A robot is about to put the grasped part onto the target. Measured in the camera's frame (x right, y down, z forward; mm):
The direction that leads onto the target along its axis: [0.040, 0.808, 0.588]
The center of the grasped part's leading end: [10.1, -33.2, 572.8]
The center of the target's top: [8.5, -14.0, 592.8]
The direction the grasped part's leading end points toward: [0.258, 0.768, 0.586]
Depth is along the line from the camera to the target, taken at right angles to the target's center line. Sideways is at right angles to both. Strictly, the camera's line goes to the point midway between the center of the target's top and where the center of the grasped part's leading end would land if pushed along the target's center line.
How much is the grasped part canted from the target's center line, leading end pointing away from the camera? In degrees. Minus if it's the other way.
+1

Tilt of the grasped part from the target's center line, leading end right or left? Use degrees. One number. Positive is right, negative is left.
+13

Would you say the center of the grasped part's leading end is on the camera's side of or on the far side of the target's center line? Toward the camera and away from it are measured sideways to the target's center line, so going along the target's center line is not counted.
camera's side

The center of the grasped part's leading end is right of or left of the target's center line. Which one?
right
